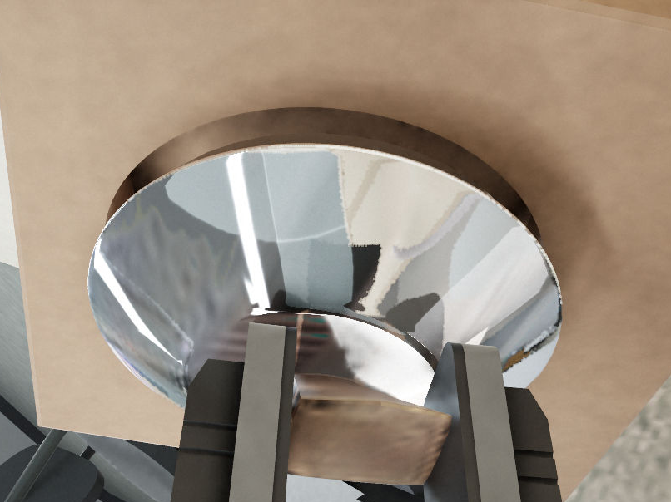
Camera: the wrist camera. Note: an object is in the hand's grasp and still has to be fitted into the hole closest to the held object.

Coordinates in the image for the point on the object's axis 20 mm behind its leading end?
(316, 385)

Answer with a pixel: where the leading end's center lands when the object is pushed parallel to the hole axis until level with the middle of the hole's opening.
(330, 247)

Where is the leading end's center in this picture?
(325, 291)

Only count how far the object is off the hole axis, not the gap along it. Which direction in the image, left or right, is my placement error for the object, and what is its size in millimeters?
Right, 1 mm

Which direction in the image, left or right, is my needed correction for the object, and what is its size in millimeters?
Left, 1 mm

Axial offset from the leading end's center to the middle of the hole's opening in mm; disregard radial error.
10 mm

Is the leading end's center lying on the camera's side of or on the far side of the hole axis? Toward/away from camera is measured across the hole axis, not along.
Camera's side

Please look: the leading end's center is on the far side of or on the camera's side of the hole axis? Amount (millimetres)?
9 mm to the camera's side

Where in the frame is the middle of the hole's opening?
(322, 277)

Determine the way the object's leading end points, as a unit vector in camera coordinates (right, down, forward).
[0.07, -0.78, 0.62]

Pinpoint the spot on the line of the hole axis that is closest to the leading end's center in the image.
(318, 320)

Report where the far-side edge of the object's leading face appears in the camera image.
(314, 404)

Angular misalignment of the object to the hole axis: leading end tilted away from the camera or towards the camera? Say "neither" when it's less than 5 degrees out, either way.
neither

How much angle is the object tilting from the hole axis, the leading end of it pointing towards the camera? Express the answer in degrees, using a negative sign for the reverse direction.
-1
